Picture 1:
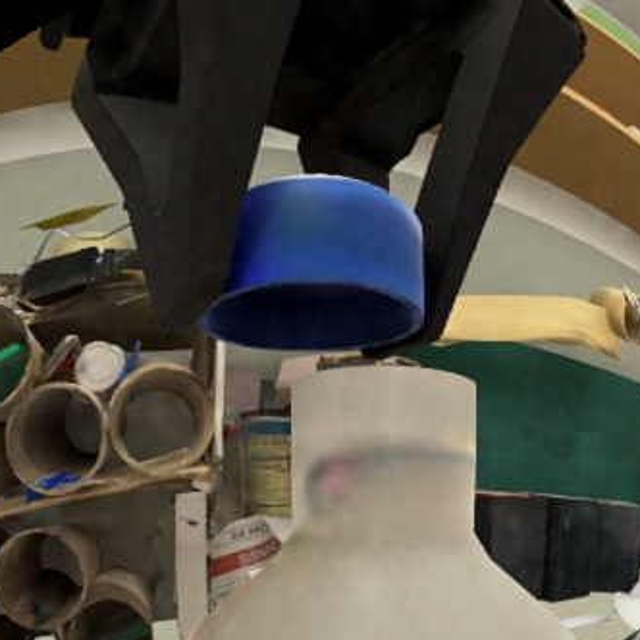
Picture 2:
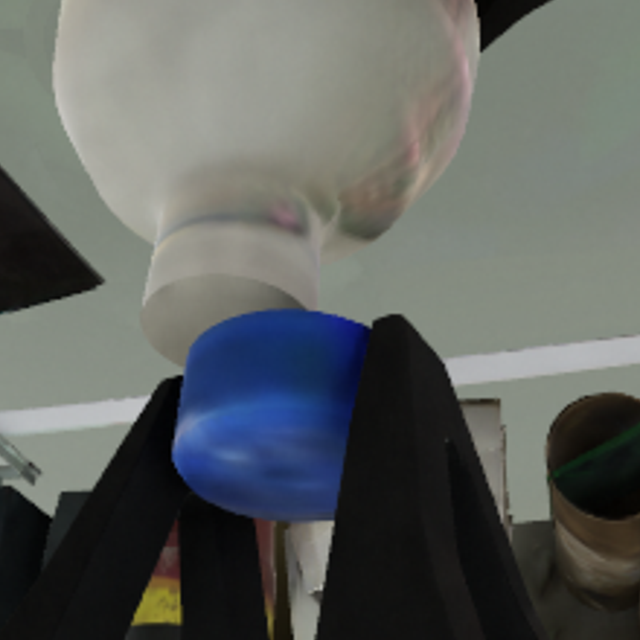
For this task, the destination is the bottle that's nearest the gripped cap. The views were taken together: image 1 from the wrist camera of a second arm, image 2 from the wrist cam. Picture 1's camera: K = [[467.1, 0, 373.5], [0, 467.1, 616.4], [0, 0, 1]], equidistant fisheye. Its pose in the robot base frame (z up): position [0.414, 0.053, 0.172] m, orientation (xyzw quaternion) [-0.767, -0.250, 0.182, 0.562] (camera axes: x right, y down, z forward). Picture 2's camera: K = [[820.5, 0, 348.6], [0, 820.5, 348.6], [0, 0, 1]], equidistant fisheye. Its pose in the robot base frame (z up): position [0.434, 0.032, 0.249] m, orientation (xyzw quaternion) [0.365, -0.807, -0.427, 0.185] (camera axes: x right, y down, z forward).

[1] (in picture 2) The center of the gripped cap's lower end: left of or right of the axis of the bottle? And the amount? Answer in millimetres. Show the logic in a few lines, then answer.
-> Leading end at (296, 374), bottle at (227, 331)
Gap along the axis ≈ 8.0 mm
Pushed straight on, it lands at (299, 324)
Its miss has a component of 70.7 px right
Scale that way ≈ 7.43 px/mm
Offset = 70.7 / 7.43 = 9.5 mm
Answer: Right, 9.5 mm
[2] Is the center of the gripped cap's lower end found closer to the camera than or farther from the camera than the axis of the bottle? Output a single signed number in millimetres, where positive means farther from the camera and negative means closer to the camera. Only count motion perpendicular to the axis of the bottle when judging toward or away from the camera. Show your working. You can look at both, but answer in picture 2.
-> Picture 2: leading end at (296, 374), bottle at (227, 331)
Picture 1: leading end at (310, 323), bottle at (383, 385)
Let g be the gap along the axis, d the offset away from picture 2's camera, and s the offset to the right in picture 2
s ≈ 9.5 mm
In picture 2 it looks 4.5 mm out along the axis: 0.82 g + 0.58 d - 0.03 s = 4.5
In picture 1 it looks 8.5 mm out along the axis: 0.98 g - 0.19 d + 0.02 s = 8.5
Solving: g = 7.9 mm, d = -2.9 mm
Answer: -2.9
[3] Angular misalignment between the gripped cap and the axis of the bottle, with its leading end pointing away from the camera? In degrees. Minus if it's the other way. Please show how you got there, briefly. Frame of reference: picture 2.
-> Leading end at (296, 374)
10 mm back along its center line: (291, 444)
If it were straight, that would be at (292, 444)
The difference has a component of 0.7 px farther from the camera
At about 3.85 px/mm, that's 0.7 / 3.85 = 0.2 mm
Its tail end leans asin(0.2 / 10) = 1° that way, so its leading end points closer to the camera
Answer: -1
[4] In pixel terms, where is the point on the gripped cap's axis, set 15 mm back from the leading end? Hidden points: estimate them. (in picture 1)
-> (313, 226)
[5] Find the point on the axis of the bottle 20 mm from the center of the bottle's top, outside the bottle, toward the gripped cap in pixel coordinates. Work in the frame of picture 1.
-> (383, 253)
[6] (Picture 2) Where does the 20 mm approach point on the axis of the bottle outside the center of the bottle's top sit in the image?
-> (212, 463)
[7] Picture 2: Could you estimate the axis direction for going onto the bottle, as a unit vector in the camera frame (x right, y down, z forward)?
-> [0.01, -0.82, 0.57]
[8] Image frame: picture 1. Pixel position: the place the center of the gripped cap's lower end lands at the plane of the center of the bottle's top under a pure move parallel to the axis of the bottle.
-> (309, 381)
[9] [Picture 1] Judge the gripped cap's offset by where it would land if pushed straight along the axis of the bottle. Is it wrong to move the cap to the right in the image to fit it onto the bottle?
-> No
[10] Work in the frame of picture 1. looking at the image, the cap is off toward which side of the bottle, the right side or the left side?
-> the left side
